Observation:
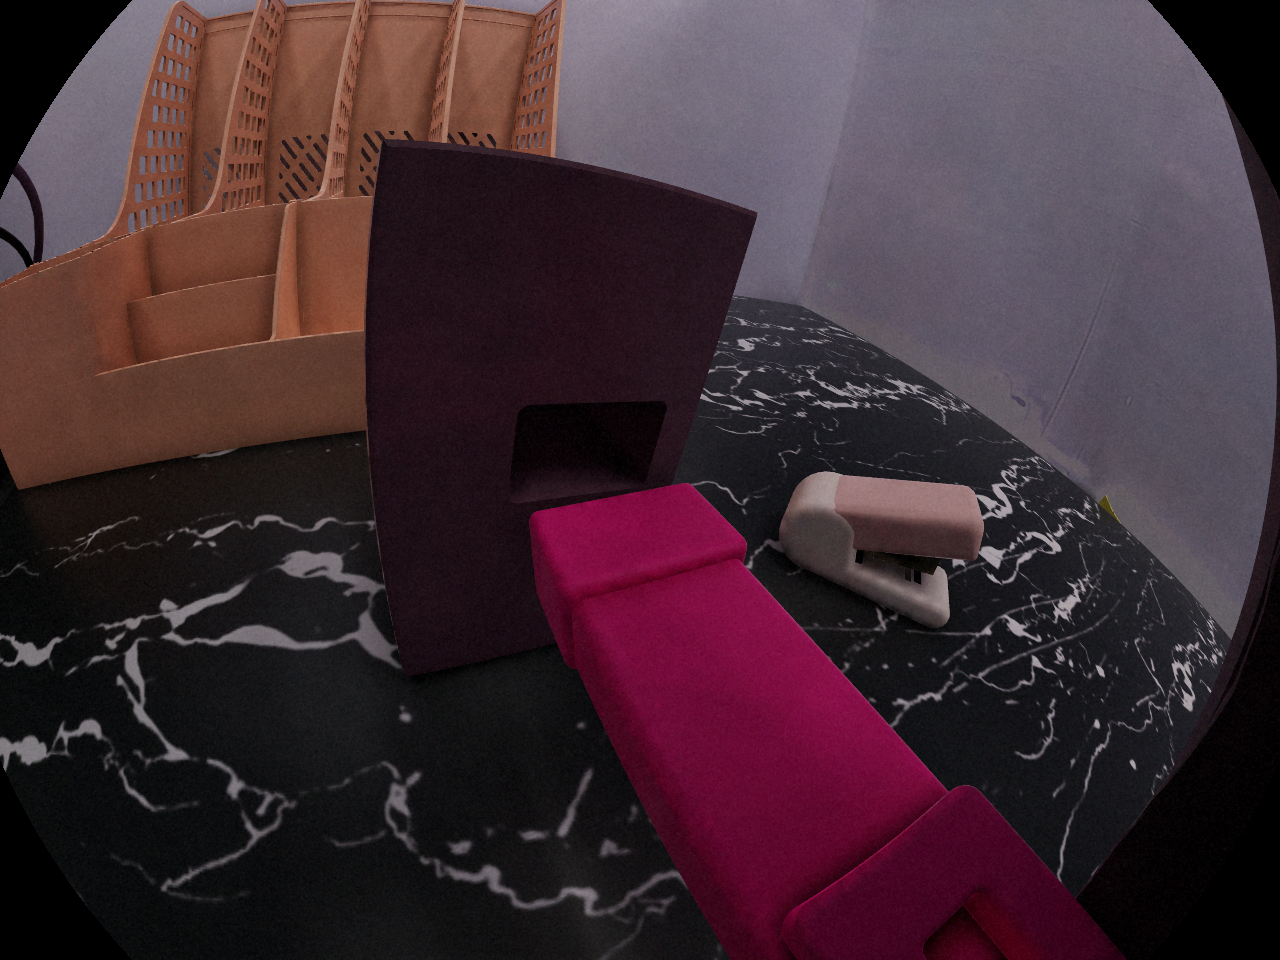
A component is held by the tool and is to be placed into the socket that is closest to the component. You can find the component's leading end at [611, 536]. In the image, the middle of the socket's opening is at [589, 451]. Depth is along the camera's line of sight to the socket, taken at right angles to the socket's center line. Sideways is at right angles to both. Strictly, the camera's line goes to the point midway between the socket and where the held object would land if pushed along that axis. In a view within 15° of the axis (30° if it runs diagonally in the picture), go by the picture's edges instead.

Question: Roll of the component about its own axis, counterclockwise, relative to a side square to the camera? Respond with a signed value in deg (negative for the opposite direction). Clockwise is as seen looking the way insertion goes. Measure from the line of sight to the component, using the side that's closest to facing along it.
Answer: -26
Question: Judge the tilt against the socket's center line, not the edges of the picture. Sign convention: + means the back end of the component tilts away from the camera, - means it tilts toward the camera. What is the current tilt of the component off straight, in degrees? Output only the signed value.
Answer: -9
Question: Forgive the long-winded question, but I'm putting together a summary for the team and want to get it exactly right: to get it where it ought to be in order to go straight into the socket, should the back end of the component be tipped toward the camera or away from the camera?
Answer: Away
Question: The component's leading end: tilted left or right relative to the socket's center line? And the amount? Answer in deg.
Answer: right, 1 deg
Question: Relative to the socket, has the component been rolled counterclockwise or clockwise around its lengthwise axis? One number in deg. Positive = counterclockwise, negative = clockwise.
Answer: 9
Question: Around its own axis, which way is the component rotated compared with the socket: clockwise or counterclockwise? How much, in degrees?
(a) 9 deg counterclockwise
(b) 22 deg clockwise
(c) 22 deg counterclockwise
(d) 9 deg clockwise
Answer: a
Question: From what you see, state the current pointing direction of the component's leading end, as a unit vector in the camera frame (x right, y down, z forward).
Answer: [-0.41, -0.49, 0.77]
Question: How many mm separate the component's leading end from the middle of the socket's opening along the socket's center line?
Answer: 19.1 mm
